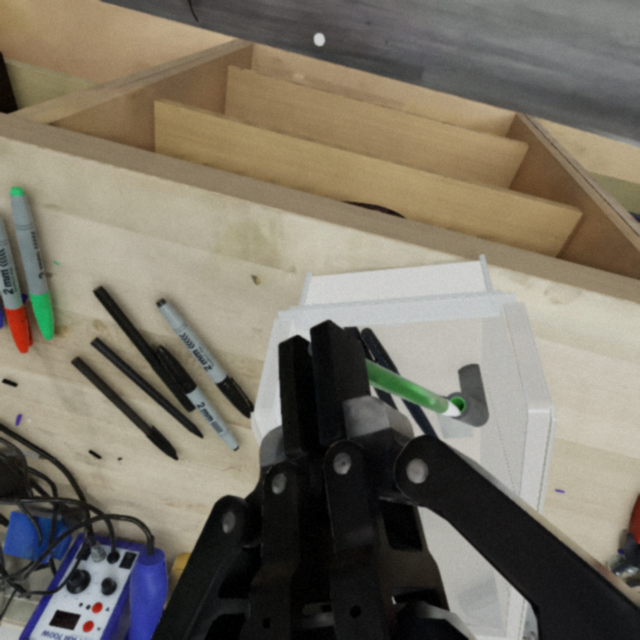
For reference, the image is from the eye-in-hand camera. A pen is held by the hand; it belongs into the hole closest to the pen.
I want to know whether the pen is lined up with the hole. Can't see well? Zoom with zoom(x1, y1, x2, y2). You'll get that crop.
zoom(410, 360, 510, 460)
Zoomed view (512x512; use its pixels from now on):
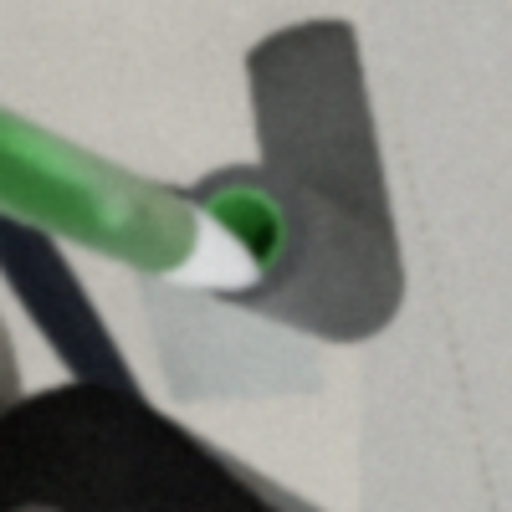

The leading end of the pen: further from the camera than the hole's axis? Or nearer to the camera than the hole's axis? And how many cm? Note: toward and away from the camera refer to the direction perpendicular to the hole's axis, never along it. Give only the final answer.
Nearer, 0.96 cm

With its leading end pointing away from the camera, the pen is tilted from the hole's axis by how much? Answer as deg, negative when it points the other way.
1

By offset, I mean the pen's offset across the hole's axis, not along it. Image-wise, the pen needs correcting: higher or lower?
Higher

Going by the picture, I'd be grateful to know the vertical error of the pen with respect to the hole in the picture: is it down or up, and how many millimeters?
Down, 4.0 mm

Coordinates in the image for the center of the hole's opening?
(240, 231)

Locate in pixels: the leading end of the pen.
(253, 276)

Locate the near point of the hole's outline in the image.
(274, 247)

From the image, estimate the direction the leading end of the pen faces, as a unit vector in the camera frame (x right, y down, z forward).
[0.55, 0.30, 0.78]

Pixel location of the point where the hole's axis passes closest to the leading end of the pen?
(191, 208)

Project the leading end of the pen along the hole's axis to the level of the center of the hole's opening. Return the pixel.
(300, 296)
